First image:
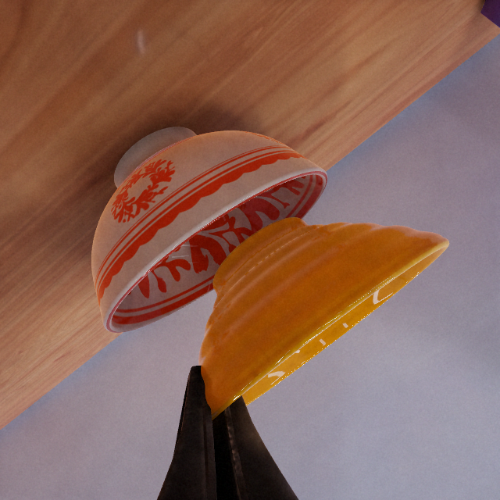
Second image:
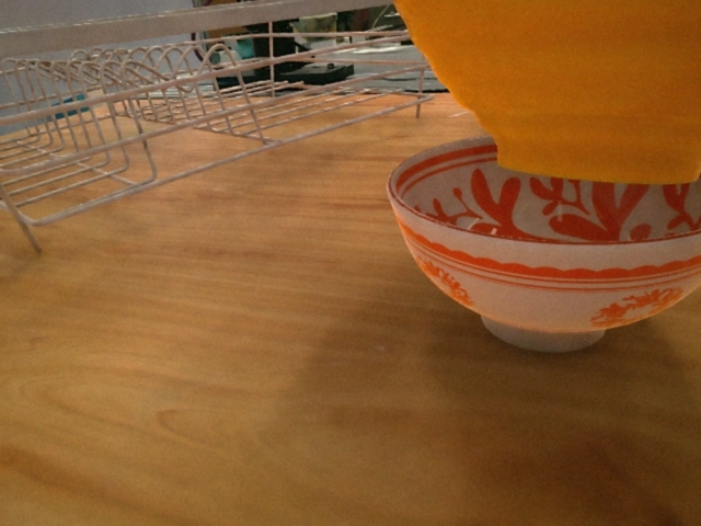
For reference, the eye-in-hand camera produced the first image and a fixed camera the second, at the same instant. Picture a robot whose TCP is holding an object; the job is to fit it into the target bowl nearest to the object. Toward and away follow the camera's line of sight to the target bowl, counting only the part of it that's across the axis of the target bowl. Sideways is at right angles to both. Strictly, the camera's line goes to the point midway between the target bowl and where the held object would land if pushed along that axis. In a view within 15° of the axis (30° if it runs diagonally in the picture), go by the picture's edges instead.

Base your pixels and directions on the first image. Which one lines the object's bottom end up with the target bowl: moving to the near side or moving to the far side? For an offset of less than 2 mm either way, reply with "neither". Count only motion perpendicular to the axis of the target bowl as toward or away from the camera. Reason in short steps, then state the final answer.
The first image: leading end at (260, 257), target bowl at (226, 258)
The second image: leading end at (590, 169), target bowl at (554, 172)
Let g be the gap along the axis, d the offset away from the first image's camera, and s the offset to the right in the first image
s ≈ 13.6 mm
In the first image it looks 9.1 mm out along the axis: 0.98 g + 0.2 d - 0.01 s = 9.1
In the second image it looks 1.2 mm out along the axis: 0.95 g - 0.31 d - 0.07 s = 1.2
Solving: g = 6.7 mm, d = 13.5 mm
=> near side
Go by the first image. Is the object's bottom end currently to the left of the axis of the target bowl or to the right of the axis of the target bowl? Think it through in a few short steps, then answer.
Leading end at (260, 257), target bowl at (226, 258)
Gap along the axis ≈ 6.7 mm
Pushed straight in, it lands at (252, 246)
Its miss has a component of 28.2 px right
Scale that way ≈ 2.07 px/mm
Offset = 28.2 / 2.07 = 13.6 mm
=> right
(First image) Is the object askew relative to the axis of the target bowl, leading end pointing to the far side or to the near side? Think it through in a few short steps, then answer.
If it were straight, the object would be seen about 82° from end-on
It's seen about 69° from end-on
Its rear end leans 82 - 69 = 13° to the near side, so its leading end points to the far side
=> far side
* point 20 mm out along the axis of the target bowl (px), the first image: (251, 294)
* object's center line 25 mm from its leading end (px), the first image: (290, 296)
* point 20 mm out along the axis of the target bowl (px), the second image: (560, 113)
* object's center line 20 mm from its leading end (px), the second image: (602, 101)
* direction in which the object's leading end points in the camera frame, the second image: [-0.04, 0.95, 0.30]
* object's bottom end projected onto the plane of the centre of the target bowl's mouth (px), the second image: (588, 190)
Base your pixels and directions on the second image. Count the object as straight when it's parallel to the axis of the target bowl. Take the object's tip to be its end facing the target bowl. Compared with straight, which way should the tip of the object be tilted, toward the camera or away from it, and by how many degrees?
Away from the camera, 12°
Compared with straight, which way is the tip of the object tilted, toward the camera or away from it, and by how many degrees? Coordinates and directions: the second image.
Toward the camera, 12°
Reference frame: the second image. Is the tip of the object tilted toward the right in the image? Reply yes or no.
no
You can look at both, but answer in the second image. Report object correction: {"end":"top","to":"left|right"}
{"end":"top","to":"left"}
